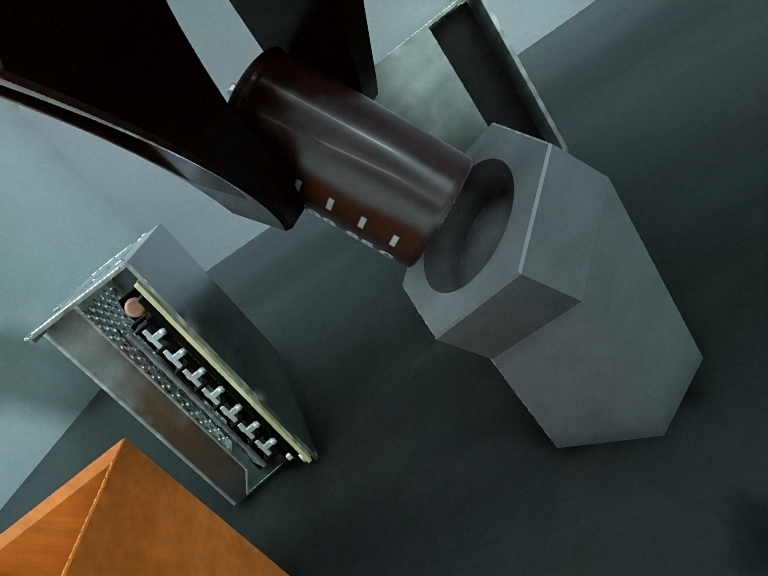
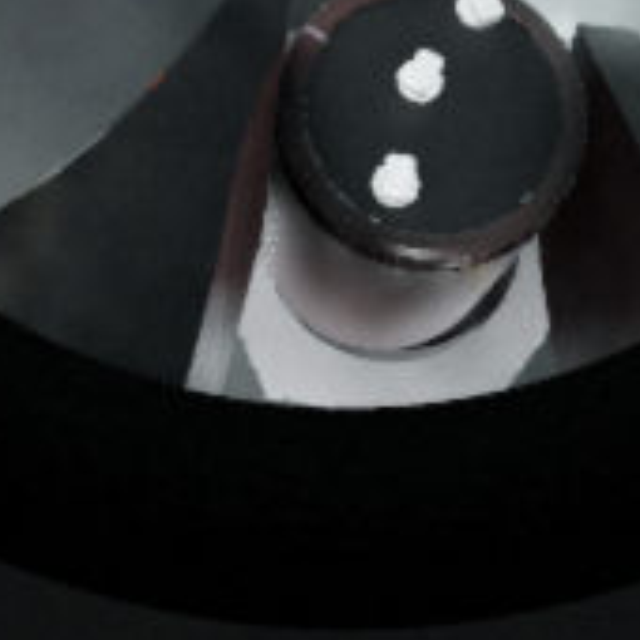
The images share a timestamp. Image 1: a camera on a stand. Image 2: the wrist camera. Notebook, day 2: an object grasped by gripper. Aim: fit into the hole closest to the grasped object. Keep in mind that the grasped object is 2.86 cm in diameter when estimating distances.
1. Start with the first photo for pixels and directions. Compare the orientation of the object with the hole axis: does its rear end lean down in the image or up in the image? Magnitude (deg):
5° up
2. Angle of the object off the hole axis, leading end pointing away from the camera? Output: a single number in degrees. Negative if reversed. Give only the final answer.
-23
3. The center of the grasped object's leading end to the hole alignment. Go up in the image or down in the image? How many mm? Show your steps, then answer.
Leading end at x=442, y=215, hole at x=464, y=225
Gap along the axis ≈ 6.5 mm
Pushed straight in, it lands at x=464, y=226
Its miss has a component of 0.8 px down in the image
Scale that way ≈ 4.33 px/mm
Offset = 0.8 / 4.33 = 0.2 mm
Answer: 0.2 mm up
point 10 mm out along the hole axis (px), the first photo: x=429, y=209
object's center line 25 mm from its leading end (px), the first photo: x=347, y=161
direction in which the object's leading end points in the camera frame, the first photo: [0.87, 0.49, 0.03]
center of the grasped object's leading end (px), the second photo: x=379, y=238
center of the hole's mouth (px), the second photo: x=390, y=233
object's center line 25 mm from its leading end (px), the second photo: x=402, y=183
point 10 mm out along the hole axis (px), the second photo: x=376, y=239
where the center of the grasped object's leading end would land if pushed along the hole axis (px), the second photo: x=387, y=235
